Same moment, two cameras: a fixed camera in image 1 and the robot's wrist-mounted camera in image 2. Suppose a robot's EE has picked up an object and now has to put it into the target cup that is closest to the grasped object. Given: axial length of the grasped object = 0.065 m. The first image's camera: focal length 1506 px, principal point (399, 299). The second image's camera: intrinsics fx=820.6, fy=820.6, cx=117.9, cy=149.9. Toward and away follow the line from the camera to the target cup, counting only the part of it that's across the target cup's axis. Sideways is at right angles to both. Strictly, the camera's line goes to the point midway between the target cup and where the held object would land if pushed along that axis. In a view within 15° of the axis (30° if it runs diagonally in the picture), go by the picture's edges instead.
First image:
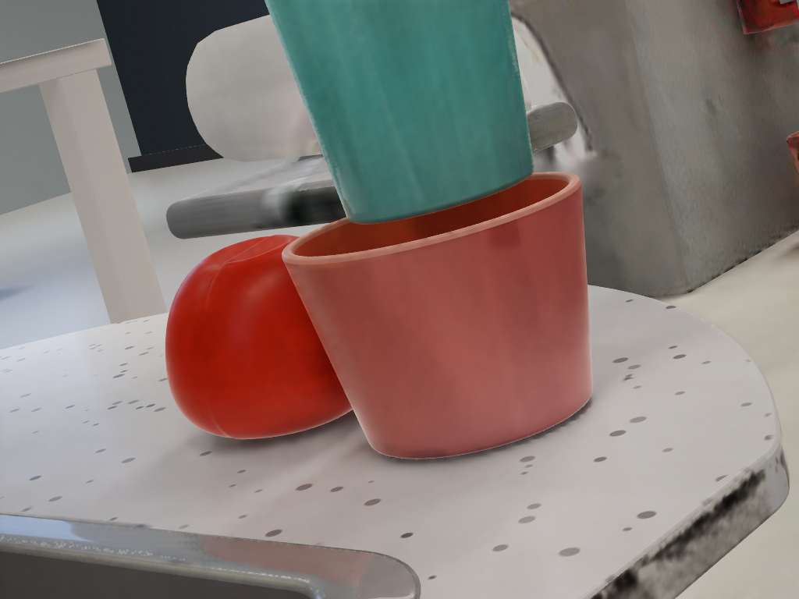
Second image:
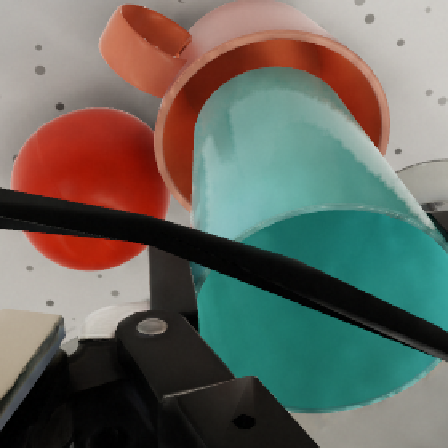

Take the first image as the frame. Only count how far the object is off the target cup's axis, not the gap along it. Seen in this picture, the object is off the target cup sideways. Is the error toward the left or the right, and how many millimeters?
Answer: Toward the right, 3.1 mm
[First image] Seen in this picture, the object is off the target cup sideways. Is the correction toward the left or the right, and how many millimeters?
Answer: Toward the left, 3.1 mm
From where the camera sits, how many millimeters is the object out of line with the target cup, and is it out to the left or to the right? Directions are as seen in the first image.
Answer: 3.1 mm, to the right
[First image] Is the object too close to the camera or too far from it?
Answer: Too far
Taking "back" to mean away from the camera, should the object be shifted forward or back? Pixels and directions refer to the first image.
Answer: forward
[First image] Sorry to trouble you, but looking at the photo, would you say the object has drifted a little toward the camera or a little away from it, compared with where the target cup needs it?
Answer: away
